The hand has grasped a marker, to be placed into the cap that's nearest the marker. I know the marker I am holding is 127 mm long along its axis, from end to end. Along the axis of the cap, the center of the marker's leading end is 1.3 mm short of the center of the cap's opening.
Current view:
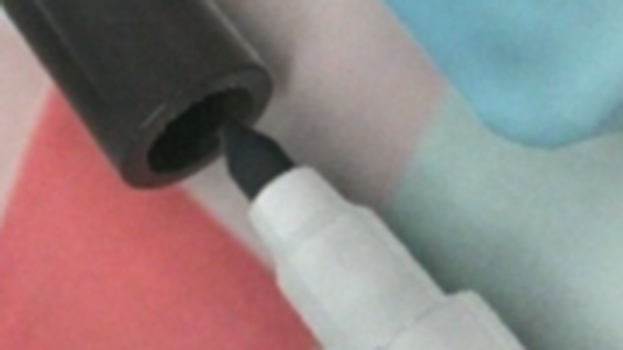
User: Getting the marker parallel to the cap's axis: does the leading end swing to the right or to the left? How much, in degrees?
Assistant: right, 1°
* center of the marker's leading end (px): (225, 124)
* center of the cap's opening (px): (200, 130)
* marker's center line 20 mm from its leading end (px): (361, 292)
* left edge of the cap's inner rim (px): (150, 168)
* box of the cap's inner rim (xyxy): [148, 88, 251, 172]
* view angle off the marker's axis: 66°
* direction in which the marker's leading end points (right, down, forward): [-0.64, -0.69, 0.34]
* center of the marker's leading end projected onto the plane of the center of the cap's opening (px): (217, 113)
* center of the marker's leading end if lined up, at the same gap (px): (209, 141)
